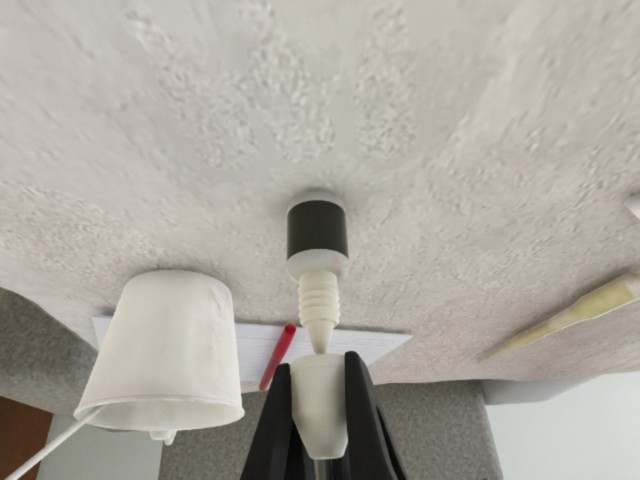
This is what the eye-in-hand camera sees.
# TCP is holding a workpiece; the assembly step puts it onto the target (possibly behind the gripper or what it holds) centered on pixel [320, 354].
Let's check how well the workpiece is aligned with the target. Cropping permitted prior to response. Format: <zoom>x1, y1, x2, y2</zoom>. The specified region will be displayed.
<zoom>240, 310, 400, 470</zoom>
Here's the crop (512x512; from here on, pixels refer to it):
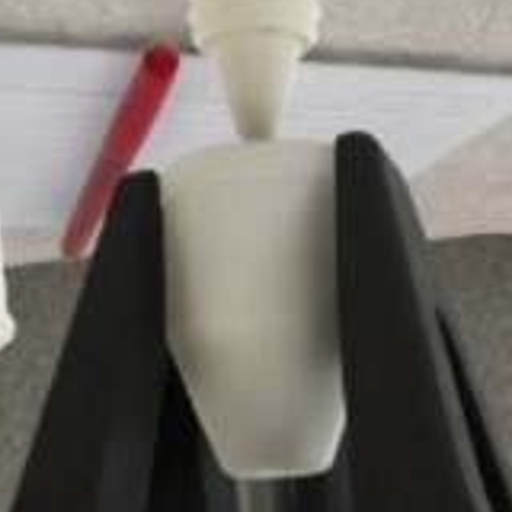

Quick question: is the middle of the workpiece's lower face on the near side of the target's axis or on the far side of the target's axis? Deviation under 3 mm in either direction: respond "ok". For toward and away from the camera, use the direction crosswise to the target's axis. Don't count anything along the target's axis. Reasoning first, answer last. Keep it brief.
Leading end at [261, 169], target at [258, 141]
Gap along the axis ≈ 3.2 mm
Pushed straight on, it lands at [259, 135]
Its miss has a component of 5.3 px to the near side
Scale that way ≈ 3.19 px/mm
Offset = 5.3 / 3.19 = 1.7 mm
Answer: ok

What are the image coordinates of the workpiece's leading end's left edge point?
[159, 175]

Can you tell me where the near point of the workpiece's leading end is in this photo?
[259, 139]

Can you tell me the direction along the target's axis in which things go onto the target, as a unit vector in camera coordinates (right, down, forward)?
[-0.06, -0.84, 0.54]

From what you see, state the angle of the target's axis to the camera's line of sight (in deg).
73

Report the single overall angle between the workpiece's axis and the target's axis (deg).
1
